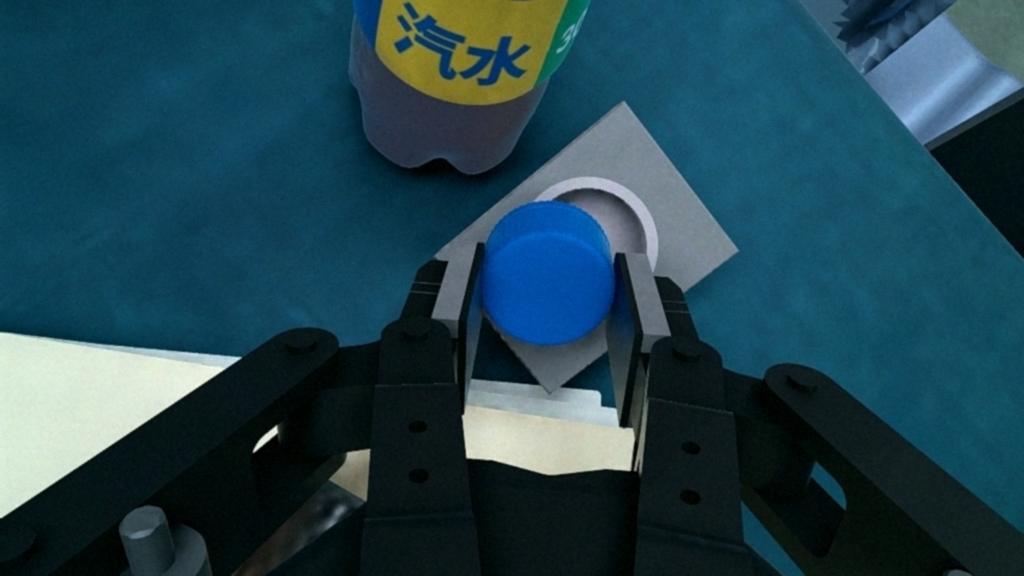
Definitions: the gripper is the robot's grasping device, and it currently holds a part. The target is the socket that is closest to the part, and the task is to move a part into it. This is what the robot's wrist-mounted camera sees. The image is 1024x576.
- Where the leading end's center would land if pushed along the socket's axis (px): (546,250)
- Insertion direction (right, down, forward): [0.04, -0.19, 0.98]
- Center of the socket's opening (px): (586,248)
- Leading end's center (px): (547,258)
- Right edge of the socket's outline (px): (647,249)
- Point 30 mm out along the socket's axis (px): (595,266)

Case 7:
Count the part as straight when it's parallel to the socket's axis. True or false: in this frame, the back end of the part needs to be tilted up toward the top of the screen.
True

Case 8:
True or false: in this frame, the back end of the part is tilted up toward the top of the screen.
False

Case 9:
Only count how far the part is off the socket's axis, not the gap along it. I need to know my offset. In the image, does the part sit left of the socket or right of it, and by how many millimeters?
Left of it, 10.5 mm
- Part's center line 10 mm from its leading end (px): (547,278)

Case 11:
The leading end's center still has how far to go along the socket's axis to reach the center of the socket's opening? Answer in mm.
Hard to tell from nearly end-on: roughly 0 to 19 mm. A look from the side would settle it.
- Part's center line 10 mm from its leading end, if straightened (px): (547,265)
